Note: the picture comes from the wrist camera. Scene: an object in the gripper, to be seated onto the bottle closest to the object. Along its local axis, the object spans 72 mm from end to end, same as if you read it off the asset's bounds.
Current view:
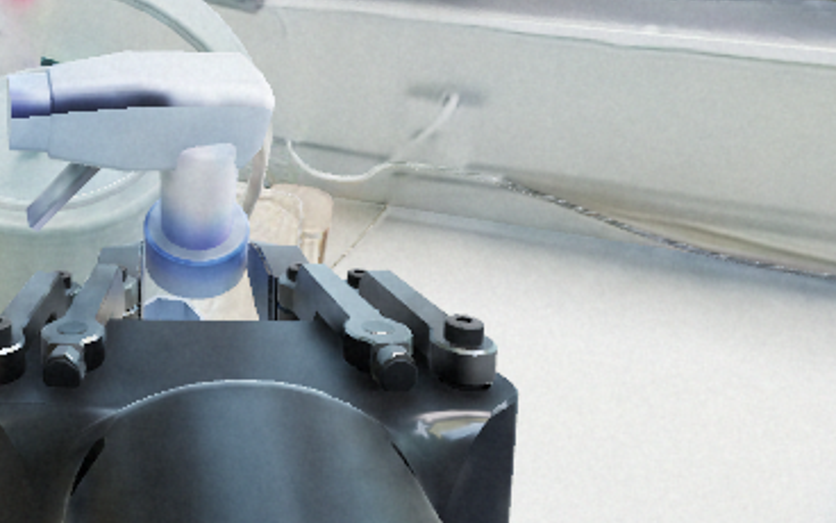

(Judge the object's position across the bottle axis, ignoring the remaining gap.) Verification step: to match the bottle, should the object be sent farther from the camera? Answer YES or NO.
NO

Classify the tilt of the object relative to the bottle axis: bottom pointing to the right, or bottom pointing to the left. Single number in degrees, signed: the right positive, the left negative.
-1

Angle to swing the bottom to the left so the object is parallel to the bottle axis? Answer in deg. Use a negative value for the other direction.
-1

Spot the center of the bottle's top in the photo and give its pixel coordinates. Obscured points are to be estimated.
[166, 325]

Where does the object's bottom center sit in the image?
[195, 258]

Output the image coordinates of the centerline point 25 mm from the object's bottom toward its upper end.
[197, 201]

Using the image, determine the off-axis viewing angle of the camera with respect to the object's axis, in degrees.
41

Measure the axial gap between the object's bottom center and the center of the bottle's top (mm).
32

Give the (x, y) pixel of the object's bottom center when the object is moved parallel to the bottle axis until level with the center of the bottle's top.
[194, 322]

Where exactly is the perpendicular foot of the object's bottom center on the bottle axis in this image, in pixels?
[165, 261]

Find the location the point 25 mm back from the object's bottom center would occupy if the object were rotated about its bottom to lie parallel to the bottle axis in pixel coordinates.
[196, 201]
